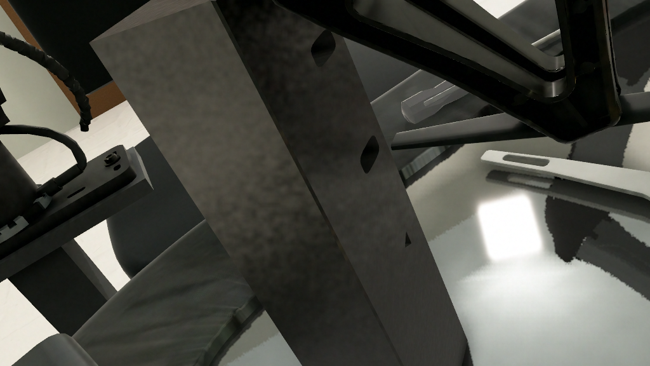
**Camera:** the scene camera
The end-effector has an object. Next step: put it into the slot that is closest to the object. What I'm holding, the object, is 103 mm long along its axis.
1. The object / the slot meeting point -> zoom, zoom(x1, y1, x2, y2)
zoom(320, 10, 550, 240)
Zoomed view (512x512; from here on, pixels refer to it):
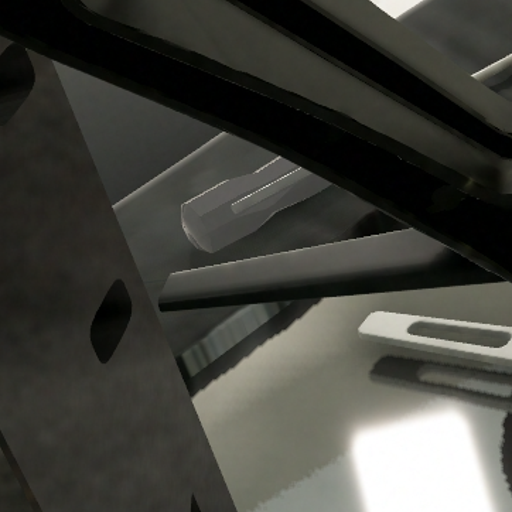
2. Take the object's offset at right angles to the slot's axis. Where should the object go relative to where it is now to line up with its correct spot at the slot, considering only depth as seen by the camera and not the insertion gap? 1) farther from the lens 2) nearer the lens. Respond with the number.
2
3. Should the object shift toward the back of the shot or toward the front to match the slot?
Toward the front
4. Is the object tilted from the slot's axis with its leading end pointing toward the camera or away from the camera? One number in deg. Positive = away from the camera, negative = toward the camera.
-1
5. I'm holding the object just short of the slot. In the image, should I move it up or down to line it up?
down
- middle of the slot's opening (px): (111, 320)
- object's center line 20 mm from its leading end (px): (323, 270)
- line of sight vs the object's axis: 67°
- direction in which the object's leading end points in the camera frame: [-0.86, 0.09, 0.51]
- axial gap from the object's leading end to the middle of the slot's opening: 6.4 mm
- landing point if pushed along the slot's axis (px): (120, 298)
